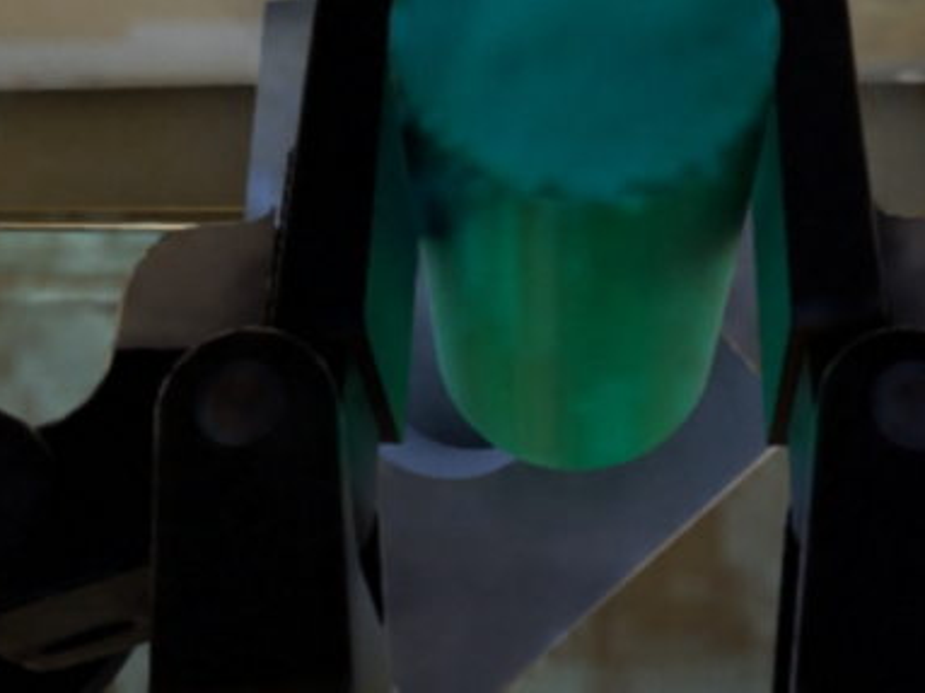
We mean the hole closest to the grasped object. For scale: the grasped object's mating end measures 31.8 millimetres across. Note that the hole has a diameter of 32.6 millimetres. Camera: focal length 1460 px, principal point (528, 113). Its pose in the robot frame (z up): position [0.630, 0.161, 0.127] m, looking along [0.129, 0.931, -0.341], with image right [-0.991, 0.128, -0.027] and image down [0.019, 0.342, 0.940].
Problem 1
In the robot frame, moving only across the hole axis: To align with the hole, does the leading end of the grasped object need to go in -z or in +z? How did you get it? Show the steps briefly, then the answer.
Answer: Move right ≈ -16.6 mm, along [-1.00, 0.07, -0.01]
Move down in the image ≈ 2.6 mm, along [0.00, 0.23, 0.97]
z: -16.6 × -0.01 + 2.6 × 0.97 = 2.7 mm
Answer: +z
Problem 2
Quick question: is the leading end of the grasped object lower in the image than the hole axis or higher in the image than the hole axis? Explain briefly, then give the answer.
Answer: Leading end at (573, 334), hole at (450, 348)
Gap along the axis ≈ 23.1 mm
Pushed straight in, it lands at (578, 328)
Its miss has a component of 20.1 px up in the image
Scale that way ≈ 7.84 px/mm
Offset = 20.1 / 7.84 = 2.6 mm
Answer: Higher
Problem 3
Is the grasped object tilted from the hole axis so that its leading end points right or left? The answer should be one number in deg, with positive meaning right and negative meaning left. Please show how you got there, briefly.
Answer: Leading end at (573, 334)
50 mm back along its center line: (583, 94)
If it were straight, that would be at (557, 353)
The difference has a component of 25.3 px right
At about 12.25 px/mm, that's 25.3 / 12.25 = 2.1 mm
Its back end leans asin(2.1 / 50) = 2° that way, so its leading end points left
Answer: -2
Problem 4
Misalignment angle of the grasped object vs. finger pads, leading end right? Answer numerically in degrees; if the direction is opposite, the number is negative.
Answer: -2
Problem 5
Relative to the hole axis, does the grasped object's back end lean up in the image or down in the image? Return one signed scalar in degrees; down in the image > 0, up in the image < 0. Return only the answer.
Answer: -25
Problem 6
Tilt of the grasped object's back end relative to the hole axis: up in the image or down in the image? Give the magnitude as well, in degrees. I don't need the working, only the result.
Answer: Up, 25°
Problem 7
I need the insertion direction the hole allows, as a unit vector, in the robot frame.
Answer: [0.08, 0.97, -0.23]
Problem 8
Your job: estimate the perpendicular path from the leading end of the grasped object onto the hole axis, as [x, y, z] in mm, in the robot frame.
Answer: [16.5, -0.6, 2.7]
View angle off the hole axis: 7°
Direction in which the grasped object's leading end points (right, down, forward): [0.01, 0.53, 0.85]
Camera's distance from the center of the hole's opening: 19.1 cm
